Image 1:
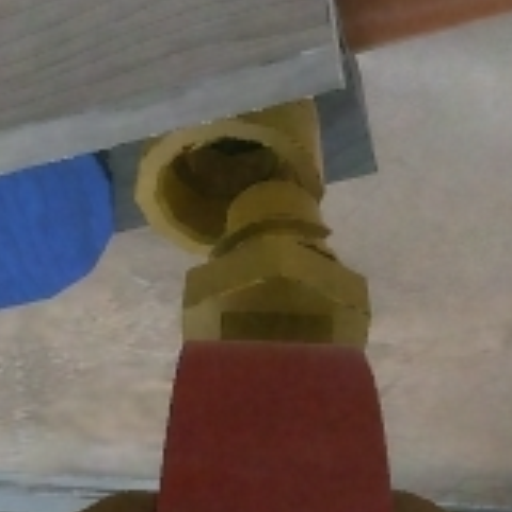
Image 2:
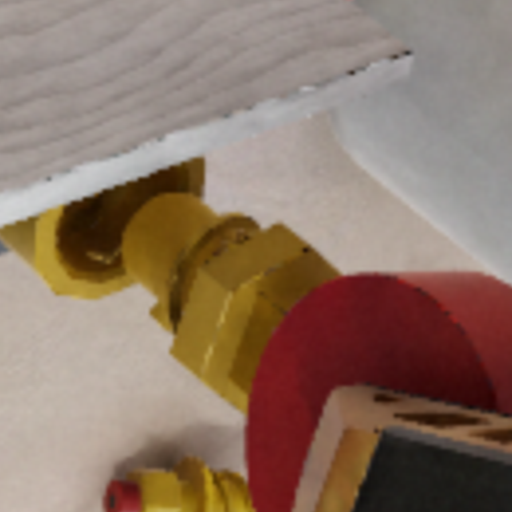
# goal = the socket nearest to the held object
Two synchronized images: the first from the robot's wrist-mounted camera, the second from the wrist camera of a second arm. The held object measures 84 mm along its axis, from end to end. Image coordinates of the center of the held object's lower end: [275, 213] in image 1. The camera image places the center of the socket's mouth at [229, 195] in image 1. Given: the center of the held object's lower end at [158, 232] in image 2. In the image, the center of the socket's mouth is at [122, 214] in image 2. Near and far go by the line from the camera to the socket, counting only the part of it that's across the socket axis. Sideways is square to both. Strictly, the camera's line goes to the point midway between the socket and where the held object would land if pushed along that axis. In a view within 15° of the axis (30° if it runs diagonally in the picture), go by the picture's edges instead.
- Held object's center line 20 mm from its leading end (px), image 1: [274, 301]
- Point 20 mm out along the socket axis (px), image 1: [225, 288]
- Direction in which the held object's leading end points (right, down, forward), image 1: [-0.02, -0.65, 0.76]
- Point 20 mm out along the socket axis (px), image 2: [205, 291]
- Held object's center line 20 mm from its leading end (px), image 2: [241, 301]
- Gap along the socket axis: 0.8 mm
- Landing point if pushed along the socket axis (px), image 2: [155, 229]
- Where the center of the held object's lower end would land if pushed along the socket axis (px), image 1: [274, 209]
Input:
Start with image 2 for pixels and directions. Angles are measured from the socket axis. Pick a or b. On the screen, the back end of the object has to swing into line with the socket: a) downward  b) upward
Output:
a
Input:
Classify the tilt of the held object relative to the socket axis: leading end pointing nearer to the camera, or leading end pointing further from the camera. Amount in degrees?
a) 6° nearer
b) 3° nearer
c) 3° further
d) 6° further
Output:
c
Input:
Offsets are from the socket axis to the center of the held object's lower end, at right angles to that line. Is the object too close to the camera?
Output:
No.
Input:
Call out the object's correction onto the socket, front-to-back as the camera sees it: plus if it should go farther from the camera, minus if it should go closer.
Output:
-7.6 mm
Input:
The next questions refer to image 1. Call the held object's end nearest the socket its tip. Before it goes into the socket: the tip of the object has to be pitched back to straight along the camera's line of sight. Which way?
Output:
Toward the lens
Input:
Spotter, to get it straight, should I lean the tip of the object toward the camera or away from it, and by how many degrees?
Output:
Toward the camera, 3°
